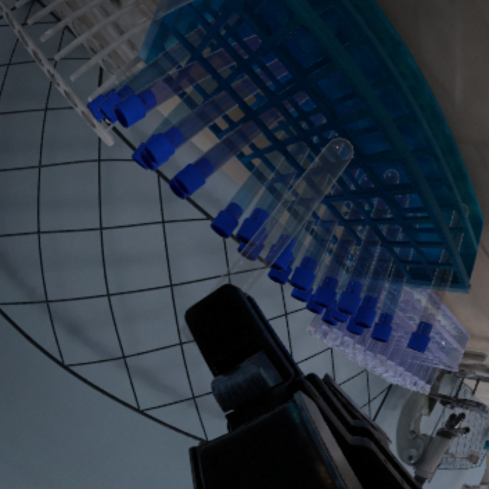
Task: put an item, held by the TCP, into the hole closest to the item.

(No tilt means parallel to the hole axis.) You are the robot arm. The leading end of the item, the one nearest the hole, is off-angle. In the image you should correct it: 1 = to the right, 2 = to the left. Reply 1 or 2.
2
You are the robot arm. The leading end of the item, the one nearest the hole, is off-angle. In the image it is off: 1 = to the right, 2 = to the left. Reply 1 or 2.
1
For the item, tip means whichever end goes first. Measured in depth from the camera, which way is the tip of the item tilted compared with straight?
Toward the camera
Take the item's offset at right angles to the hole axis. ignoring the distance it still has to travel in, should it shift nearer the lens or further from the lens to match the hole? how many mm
nearer the lens, 2.3 mm
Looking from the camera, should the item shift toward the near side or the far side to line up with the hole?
Near side
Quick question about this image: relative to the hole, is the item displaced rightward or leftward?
It's displaced leftward.
